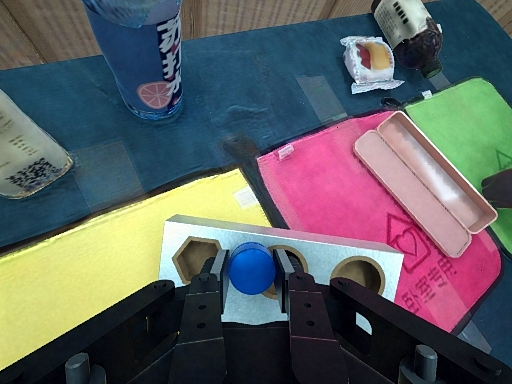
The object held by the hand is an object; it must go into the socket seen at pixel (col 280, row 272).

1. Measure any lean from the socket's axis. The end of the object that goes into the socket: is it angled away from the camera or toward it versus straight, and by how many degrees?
Away from the camera, 4°

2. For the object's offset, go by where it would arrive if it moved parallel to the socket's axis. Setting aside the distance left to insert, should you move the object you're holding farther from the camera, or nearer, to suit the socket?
Farther

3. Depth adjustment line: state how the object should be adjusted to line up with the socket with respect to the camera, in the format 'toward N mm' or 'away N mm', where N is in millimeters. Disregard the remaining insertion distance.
away 12.3 mm

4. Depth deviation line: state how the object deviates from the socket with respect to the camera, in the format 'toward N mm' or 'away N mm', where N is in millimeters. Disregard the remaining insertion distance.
toward 12.3 mm

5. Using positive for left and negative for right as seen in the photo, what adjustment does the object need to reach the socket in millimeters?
-18.7 mm

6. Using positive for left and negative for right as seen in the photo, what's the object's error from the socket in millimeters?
+18.7 mm

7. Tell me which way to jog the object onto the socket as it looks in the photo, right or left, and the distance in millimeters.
Right, 18.7 millimeters
